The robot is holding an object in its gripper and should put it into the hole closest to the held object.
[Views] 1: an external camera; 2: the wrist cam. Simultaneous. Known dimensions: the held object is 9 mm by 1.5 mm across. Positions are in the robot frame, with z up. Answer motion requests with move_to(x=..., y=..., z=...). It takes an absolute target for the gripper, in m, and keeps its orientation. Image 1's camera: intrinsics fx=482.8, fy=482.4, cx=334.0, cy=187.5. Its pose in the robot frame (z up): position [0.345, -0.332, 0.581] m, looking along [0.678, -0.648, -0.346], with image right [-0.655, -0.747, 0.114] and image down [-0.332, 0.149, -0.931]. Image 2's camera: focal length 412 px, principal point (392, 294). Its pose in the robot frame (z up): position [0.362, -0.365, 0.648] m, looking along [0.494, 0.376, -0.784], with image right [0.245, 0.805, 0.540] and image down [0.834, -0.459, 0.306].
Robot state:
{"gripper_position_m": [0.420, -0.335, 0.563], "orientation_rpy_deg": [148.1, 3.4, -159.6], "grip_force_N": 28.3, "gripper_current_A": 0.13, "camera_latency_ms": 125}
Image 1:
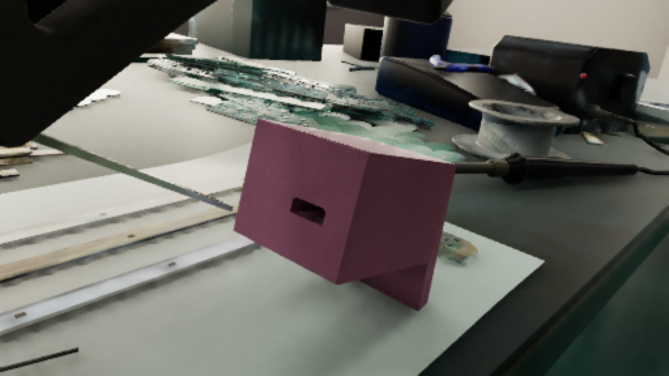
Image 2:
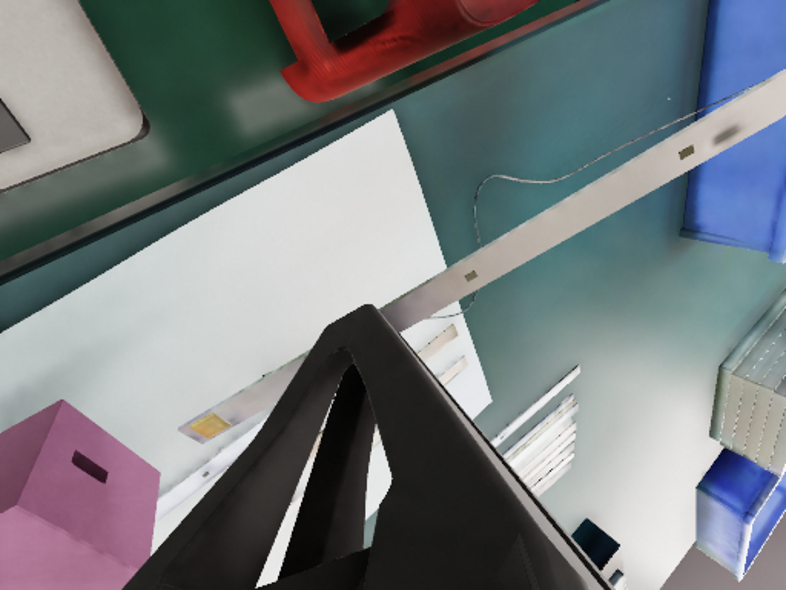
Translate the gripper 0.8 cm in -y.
move_to(x=0.420, y=-0.343, z=0.563)

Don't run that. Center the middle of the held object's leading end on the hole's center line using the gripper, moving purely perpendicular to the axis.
move_to(x=0.412, y=-0.336, z=0.563)

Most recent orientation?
[148.1, 3.4, -159.6]
